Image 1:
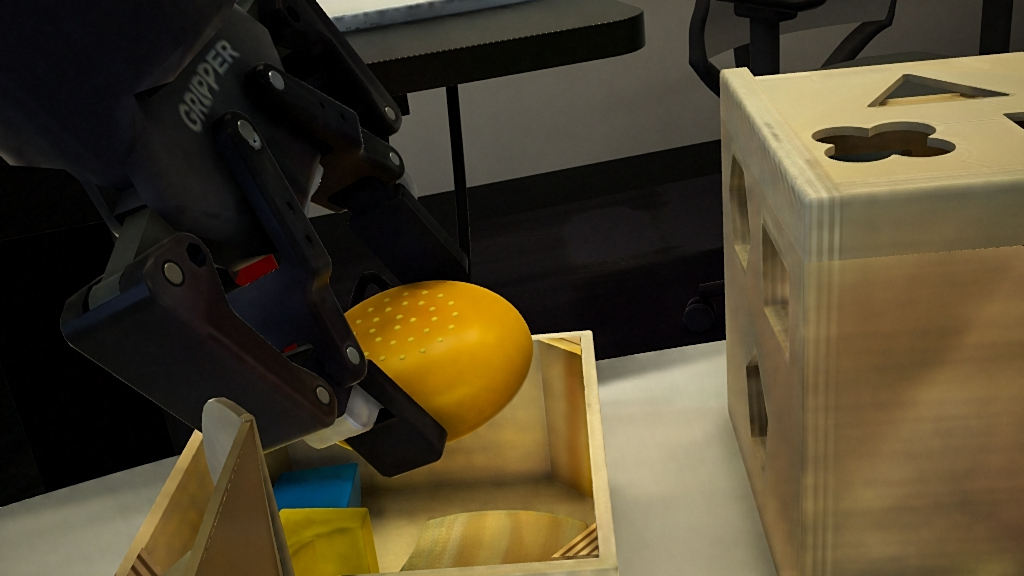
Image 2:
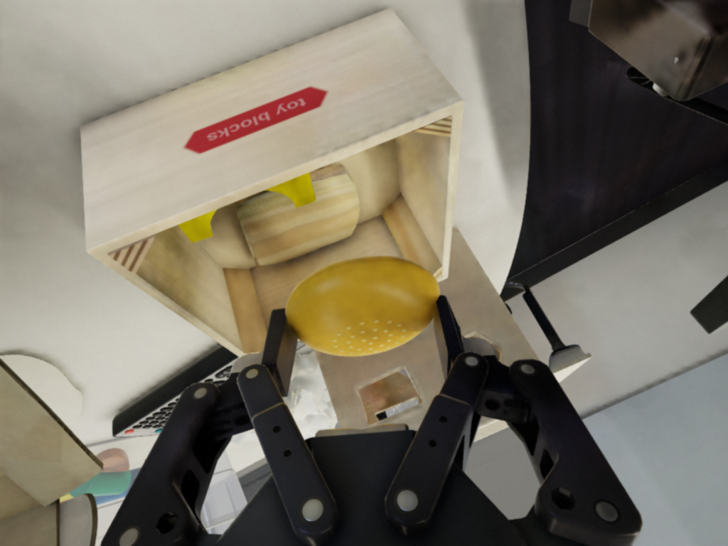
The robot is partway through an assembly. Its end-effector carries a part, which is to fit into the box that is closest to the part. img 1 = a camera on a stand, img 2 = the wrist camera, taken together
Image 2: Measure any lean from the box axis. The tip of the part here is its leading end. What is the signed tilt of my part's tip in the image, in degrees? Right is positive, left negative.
11.3°
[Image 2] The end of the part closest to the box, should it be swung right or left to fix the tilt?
It should be swung left.
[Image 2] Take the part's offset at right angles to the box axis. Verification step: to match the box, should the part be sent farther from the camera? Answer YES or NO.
NO
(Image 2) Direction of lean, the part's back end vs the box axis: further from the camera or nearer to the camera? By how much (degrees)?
5.7 degrees nearer
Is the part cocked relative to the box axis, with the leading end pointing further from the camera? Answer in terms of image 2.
Yes
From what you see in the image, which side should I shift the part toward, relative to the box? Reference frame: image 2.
The left
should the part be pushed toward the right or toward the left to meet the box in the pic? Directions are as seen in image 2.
toward the left
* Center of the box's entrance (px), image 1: [387, 442]
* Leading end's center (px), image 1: [421, 376]
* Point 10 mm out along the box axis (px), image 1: [382, 414]
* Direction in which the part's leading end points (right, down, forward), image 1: [0.20, 0.80, 0.57]
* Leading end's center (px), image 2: [362, 299]
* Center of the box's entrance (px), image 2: [324, 268]
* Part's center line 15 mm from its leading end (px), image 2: [367, 327]
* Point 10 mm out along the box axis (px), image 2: [331, 286]
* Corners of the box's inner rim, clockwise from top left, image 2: [105, 253], [452, 114], [442, 277], [250, 358]
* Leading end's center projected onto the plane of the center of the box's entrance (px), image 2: [350, 271]
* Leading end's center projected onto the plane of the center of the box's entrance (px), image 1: [428, 421]
